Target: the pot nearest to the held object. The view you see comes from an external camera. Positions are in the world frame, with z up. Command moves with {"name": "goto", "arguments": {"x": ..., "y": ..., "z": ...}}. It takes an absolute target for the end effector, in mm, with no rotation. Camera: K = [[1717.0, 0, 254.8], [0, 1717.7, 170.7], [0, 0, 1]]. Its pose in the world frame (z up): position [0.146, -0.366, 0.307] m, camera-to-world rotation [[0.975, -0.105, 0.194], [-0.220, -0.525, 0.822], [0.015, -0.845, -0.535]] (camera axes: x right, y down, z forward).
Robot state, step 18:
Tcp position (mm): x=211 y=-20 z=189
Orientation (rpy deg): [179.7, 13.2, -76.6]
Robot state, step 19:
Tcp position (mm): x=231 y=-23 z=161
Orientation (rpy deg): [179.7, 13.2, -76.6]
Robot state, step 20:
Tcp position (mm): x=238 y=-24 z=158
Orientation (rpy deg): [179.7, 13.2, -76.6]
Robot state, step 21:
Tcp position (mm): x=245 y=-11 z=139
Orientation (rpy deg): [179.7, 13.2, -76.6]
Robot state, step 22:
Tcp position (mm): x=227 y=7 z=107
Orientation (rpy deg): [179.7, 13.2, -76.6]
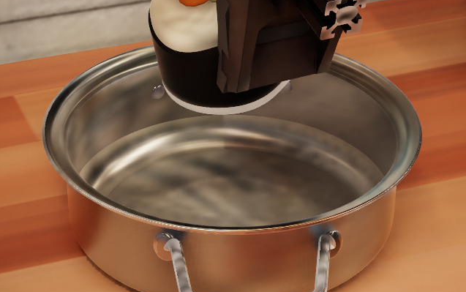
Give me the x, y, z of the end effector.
x=227 y=7 z=107

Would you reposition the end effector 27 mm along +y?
{"name": "goto", "arguments": {"x": 227, "y": 34, "z": 107}}
